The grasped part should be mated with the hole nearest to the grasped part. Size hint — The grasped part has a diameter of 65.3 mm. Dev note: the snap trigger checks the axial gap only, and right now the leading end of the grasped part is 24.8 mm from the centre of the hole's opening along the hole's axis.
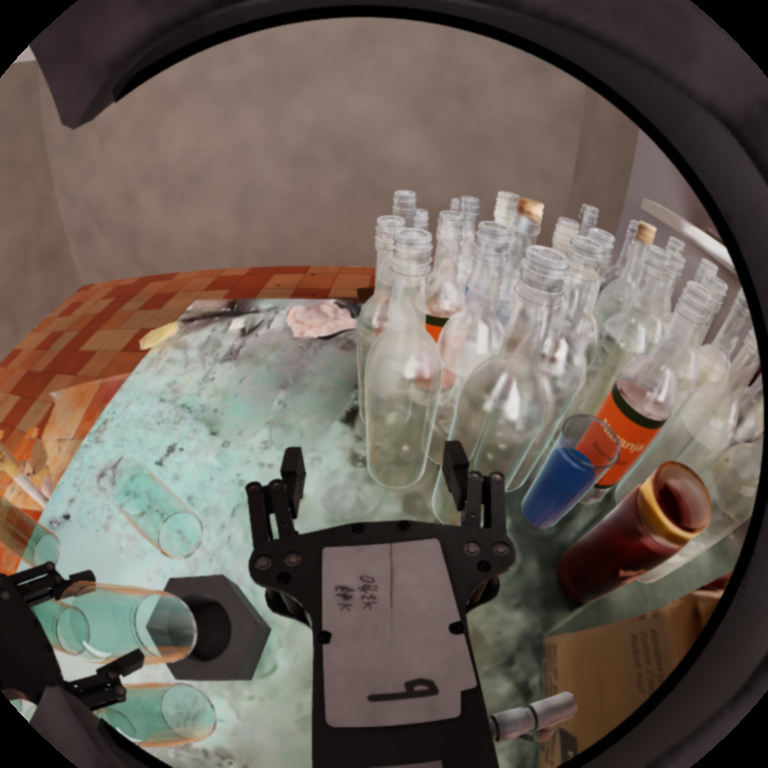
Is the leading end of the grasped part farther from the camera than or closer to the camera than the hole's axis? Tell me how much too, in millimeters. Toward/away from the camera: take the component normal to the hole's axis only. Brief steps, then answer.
Leading end at (164, 626), hole at (197, 627)
Gap along the axis ≈ 24.8 mm
Pushed straight in, it lands at (178, 631)
Its miss has a component of 18.6 px farther from the camera
Scale that way ≈ 0.96 px/mm
Offset = 18.6 / 0.96 = 19.4 mm
Answer: 19.4 mm farther
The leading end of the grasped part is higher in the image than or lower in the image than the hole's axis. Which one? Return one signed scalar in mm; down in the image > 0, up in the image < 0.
+10.3
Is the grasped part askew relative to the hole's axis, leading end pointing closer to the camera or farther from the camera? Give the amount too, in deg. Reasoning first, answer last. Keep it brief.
Leading end at (164, 626)
50 mm back along its center line: (134, 625)
If it were straight, that would be at (131, 613)
The difference has a component of 5.7 px closer to the camera
At about 1.07 px/mm, that's 5.7 / 1.07 = 5.3 mm
Its tail end leans asin(5.3 / 50) = 6° that way, so its leading end points farther from the camera
Answer: 6° farther
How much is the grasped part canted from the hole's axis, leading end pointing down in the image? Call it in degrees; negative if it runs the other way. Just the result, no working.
-9
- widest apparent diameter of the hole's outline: 69 px
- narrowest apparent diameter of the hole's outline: 63 px
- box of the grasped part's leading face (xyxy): [134, 591, 197, 661]
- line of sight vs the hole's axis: 28°
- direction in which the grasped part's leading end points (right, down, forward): [-0.12, 0.61, 0.78]
